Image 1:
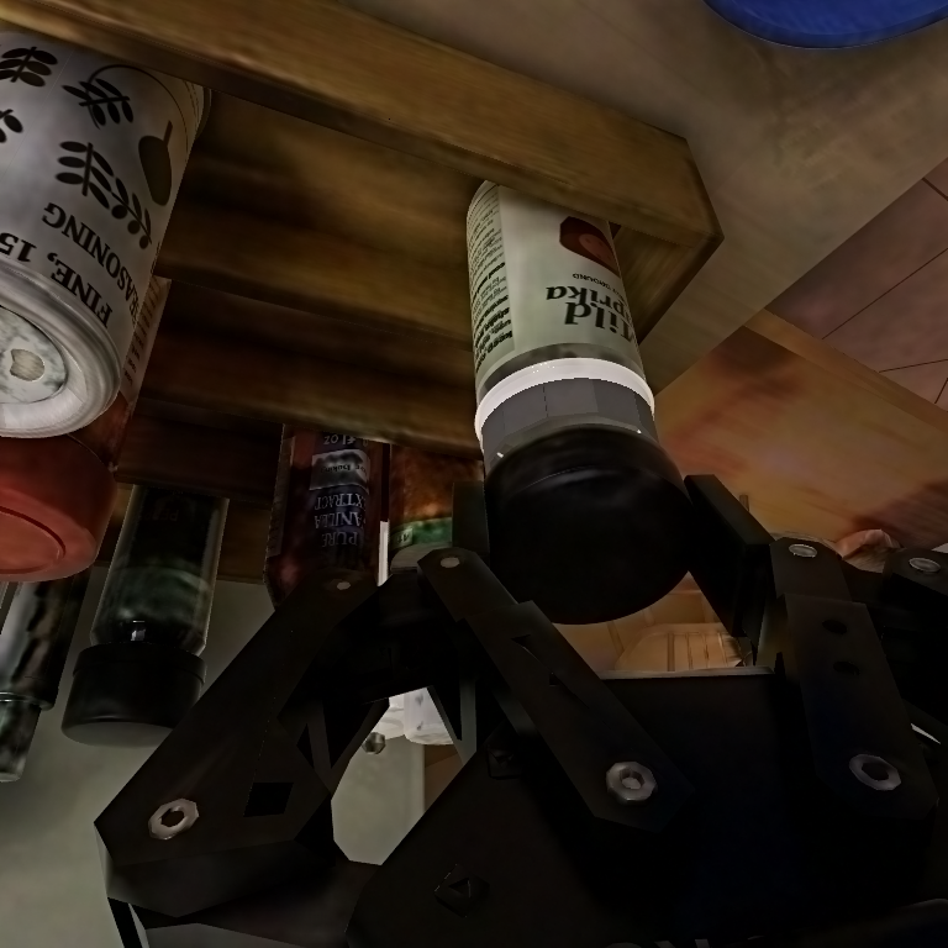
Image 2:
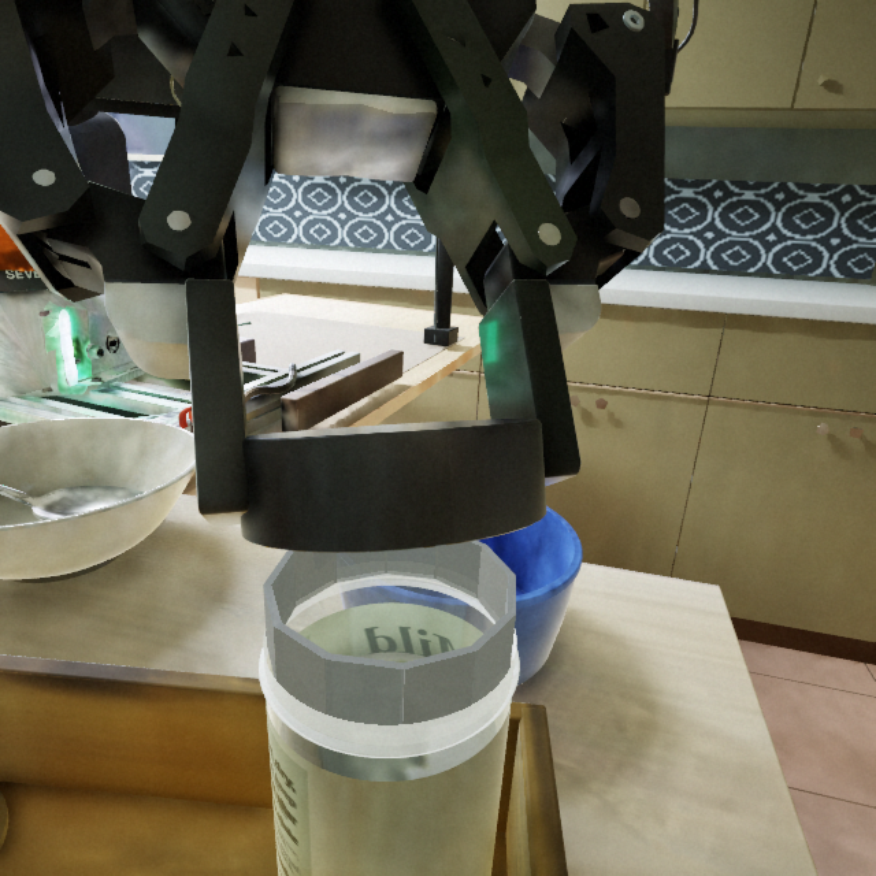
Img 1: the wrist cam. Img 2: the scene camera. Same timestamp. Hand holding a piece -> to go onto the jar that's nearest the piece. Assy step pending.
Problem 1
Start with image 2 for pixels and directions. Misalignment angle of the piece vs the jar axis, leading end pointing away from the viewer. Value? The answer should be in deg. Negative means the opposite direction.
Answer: -18
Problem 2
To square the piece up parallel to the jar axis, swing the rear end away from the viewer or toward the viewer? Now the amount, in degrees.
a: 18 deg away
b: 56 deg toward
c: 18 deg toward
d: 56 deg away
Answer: c
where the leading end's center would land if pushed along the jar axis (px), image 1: (572, 467)
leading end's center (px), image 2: (396, 517)
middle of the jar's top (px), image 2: (393, 580)
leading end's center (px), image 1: (579, 509)
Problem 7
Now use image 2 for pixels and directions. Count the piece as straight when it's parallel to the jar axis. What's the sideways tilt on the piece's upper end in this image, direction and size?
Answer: Left, 5°
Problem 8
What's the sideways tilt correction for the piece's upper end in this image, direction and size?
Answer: Right, 5°
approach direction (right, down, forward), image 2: [-0.05, 0.94, 0.34]
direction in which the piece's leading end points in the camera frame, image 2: [0.06, 1.00, 0.05]
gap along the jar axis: 12.6 mm
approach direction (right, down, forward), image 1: [-0.05, -0.83, 0.56]
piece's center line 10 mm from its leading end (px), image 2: (393, 460)
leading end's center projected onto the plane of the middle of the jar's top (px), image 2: (395, 579)
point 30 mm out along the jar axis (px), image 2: (397, 423)
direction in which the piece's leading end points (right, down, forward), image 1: [-0.04, -0.61, 0.79]
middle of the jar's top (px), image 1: (571, 467)
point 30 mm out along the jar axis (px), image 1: (587, 572)
